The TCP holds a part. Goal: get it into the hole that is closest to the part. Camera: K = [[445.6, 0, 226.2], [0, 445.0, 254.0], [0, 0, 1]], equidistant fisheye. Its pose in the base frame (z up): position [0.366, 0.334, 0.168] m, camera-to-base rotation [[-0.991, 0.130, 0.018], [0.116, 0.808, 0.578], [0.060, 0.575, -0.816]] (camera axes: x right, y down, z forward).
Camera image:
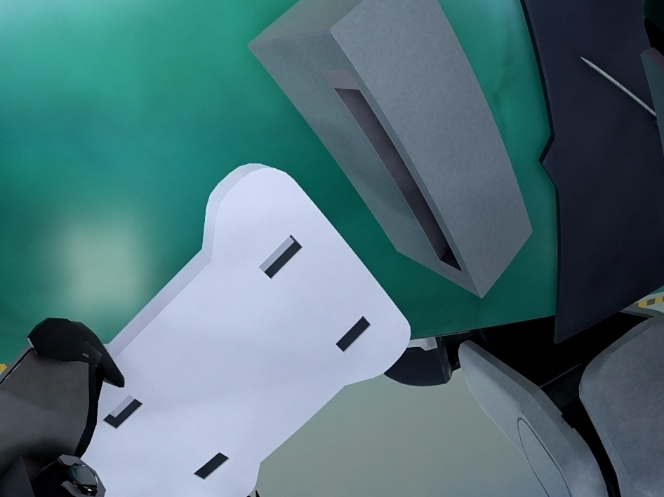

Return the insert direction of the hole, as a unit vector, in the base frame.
[-0.79, -0.50, -0.36]

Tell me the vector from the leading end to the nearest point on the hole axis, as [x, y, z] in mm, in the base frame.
[-1.3, 7.3, -7.2]

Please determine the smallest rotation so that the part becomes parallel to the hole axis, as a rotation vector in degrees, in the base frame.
[1, -1, 0]

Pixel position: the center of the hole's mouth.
[409, 189]

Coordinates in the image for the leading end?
[349, 253]

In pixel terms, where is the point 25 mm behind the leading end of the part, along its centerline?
[281, 323]

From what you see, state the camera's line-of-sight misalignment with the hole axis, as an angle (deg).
68.4 deg

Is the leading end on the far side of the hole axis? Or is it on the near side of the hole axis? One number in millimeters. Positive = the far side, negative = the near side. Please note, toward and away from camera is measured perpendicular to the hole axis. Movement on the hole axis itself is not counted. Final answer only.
-10.3

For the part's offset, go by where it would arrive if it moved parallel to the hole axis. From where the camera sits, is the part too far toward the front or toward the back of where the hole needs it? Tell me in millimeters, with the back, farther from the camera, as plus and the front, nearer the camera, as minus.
-10.3 mm

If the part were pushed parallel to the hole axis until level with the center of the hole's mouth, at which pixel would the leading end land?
[418, 178]

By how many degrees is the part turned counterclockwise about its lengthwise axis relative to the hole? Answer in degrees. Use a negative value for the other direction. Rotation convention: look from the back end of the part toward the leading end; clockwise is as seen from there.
5.4

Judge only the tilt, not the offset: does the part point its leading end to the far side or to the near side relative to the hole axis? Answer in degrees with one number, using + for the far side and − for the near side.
-0.8

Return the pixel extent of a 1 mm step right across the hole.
3.4

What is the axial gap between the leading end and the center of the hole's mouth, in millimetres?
28.0 mm

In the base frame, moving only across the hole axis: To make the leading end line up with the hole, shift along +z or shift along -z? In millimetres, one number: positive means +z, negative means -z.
-7.2

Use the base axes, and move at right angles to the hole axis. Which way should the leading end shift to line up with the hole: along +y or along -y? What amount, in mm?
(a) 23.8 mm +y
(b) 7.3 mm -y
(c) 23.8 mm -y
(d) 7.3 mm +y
d
